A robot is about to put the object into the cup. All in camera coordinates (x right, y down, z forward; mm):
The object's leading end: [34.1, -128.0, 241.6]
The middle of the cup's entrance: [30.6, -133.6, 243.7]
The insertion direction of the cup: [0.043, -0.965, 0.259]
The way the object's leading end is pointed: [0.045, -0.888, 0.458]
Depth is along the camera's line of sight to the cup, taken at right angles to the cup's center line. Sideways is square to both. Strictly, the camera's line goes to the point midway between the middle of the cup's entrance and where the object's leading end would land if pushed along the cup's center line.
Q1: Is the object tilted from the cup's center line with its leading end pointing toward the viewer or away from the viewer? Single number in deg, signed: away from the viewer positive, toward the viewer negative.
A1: 12

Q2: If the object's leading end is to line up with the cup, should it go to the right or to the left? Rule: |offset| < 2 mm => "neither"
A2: left

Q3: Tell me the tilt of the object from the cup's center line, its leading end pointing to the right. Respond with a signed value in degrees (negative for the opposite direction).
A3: -1
